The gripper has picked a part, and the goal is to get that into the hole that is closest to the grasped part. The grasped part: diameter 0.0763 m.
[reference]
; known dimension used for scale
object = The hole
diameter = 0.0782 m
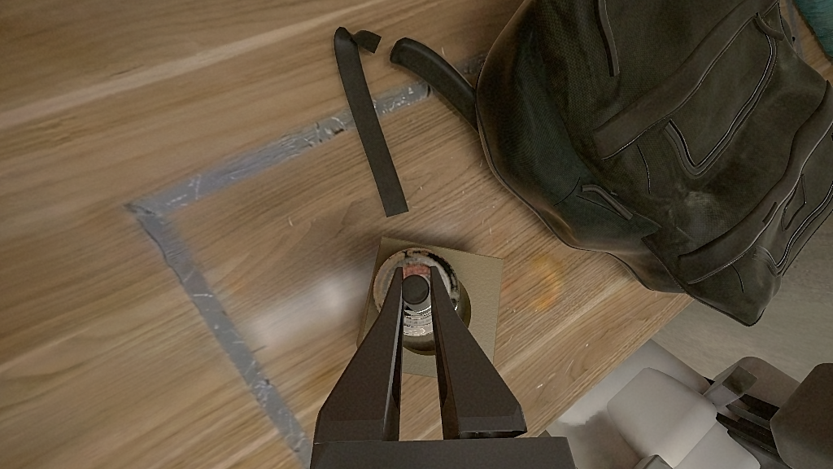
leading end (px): [416, 290]
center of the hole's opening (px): [429, 309]
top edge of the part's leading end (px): [416, 248]
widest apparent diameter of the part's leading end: 88 px
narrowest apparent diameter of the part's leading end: 85 px
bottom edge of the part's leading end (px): [416, 335]
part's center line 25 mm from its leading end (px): [416, 290]
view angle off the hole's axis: 9°
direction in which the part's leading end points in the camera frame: [0.01, 0.19, 0.98]

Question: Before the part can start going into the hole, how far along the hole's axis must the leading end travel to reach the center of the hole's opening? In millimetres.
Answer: Can't tell exactly from nearly end-on: about 0 to 20 mm. A side view would help.
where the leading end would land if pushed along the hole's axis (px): [415, 290]
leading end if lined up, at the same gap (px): [430, 310]
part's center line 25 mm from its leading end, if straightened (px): [419, 290]

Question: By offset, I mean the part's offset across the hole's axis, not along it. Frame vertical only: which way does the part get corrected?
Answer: Toward the bottom

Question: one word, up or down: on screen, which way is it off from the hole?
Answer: up

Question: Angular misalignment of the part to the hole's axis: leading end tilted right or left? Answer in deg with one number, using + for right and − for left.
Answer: +7

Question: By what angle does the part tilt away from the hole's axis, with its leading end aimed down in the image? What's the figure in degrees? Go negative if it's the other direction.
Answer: -1

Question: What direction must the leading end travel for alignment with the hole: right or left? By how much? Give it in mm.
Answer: 12.7 mm right

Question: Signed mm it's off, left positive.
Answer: 12.7 mm
